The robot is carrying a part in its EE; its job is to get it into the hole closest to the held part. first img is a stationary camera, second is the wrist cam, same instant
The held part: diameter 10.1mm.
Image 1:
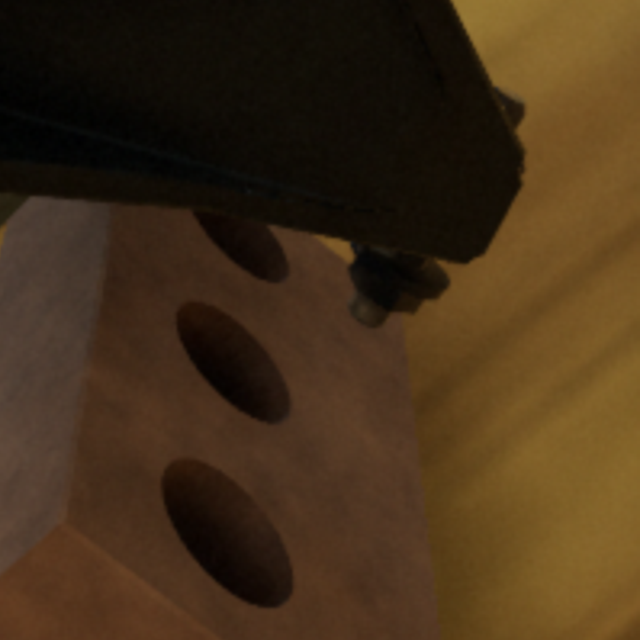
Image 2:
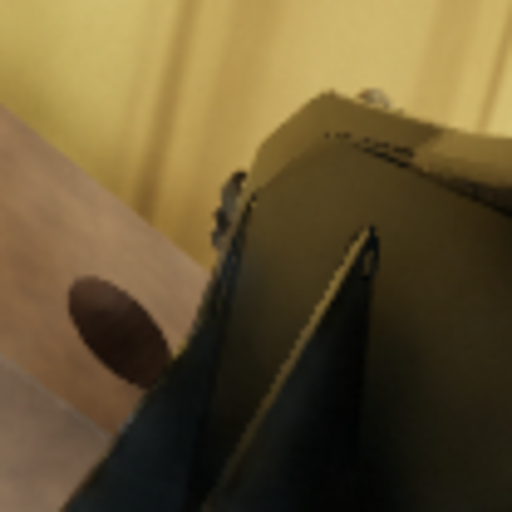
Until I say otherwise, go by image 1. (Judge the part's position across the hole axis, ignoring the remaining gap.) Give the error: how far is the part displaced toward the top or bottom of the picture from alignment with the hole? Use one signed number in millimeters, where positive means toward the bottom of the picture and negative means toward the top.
+5 mm
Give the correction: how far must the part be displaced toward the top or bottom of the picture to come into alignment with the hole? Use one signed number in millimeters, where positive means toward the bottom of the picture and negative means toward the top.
-5 mm
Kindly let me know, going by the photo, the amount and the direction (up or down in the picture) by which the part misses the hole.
Down, 5 mm
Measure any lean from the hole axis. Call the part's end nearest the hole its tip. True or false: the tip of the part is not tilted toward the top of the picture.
True
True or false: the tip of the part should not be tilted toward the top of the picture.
False
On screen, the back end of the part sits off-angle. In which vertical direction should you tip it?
Down
